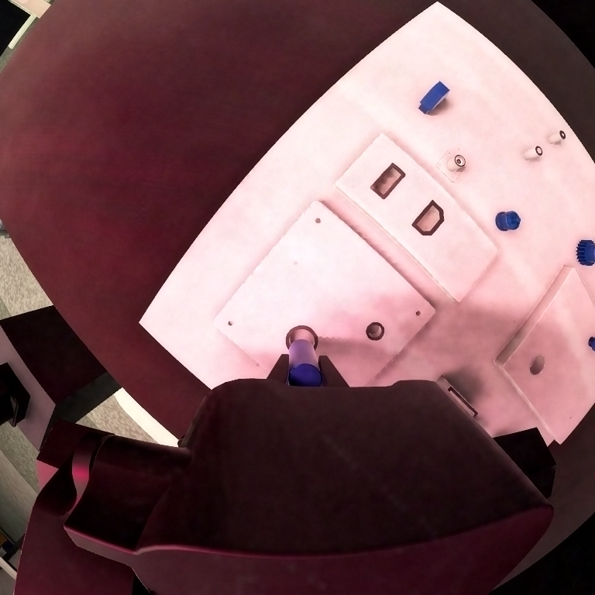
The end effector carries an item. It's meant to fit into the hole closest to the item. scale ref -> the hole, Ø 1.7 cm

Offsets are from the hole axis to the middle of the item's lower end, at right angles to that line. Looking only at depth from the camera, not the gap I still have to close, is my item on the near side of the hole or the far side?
It's on the far side.

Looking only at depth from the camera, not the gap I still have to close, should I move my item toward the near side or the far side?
Toward the near side.

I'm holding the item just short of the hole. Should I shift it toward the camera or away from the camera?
I should shift it toward the camera.

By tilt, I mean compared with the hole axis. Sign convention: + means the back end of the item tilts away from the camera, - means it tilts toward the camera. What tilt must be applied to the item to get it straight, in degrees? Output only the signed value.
+4.9

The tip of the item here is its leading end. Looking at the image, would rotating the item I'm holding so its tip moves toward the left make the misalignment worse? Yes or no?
Yes

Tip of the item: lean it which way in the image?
Right

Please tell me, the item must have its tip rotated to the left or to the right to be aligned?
To the right.
